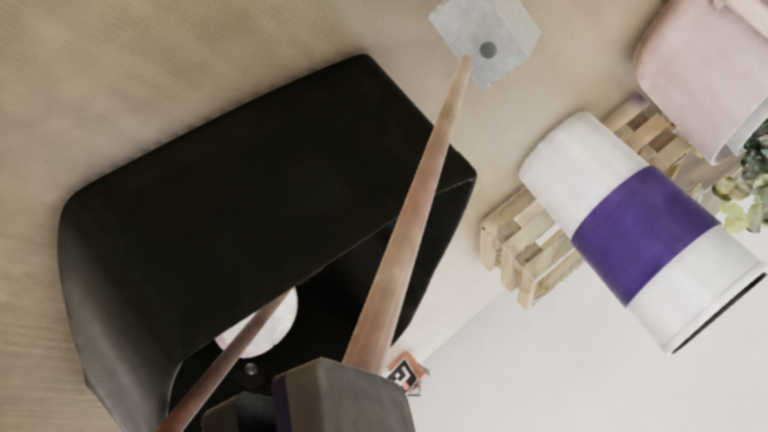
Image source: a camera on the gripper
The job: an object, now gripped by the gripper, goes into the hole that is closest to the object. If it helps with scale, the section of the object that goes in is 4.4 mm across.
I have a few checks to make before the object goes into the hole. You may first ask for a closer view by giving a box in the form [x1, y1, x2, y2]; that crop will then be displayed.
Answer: [430, 10, 530, 110]
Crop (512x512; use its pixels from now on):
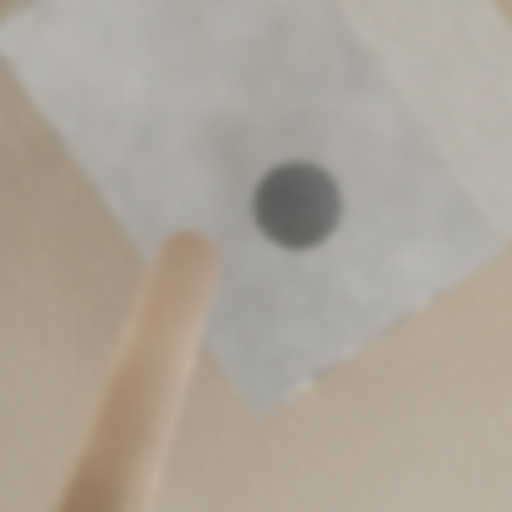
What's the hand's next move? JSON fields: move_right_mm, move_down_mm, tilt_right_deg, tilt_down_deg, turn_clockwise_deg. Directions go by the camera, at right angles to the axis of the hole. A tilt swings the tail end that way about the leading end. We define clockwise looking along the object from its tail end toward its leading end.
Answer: {"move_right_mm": 5.2, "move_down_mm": -1.7, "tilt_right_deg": -4, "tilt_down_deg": -5, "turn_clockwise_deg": 0}
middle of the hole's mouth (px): (297, 205)
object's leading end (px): (189, 257)
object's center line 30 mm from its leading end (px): (133, 423)
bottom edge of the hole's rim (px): (295, 250)
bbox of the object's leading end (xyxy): [155, 225, 223, 289]
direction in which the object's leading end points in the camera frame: [0.18, -0.45, 0.88]
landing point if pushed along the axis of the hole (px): (211, 228)
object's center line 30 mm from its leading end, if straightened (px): (99, 375)
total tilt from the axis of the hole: 6 degrees
